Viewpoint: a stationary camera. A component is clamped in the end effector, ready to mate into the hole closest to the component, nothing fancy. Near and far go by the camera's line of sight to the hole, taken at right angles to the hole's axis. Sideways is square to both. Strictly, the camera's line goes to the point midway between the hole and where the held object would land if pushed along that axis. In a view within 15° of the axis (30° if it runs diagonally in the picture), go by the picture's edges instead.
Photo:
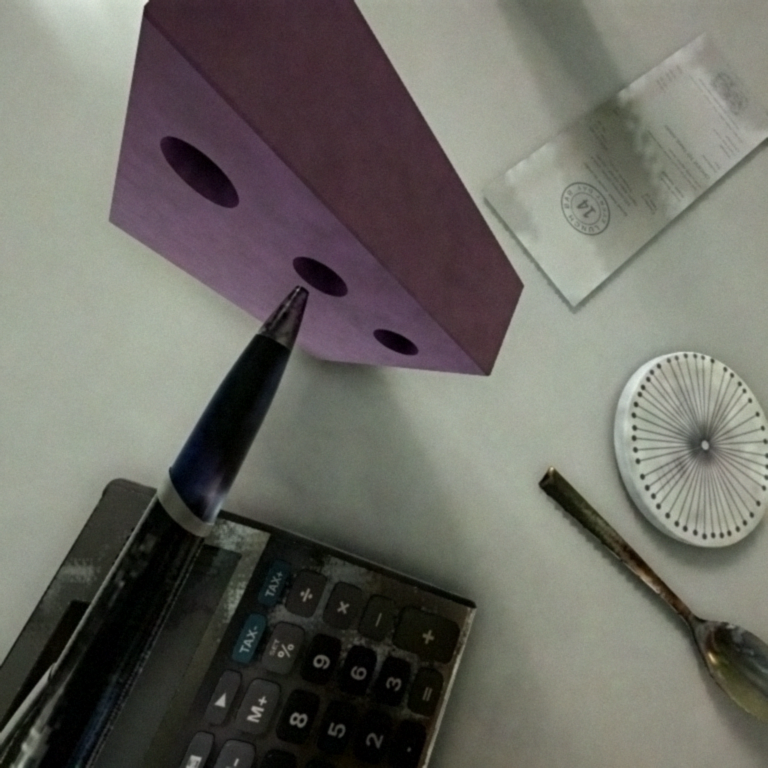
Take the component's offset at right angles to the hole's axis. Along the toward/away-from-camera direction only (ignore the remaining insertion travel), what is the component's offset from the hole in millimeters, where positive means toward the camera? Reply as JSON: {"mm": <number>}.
{"mm": -4.3}

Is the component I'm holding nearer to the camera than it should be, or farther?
It's farther than it should be.

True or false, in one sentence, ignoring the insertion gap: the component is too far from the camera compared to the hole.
True, it is too far from the camera.

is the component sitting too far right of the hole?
no
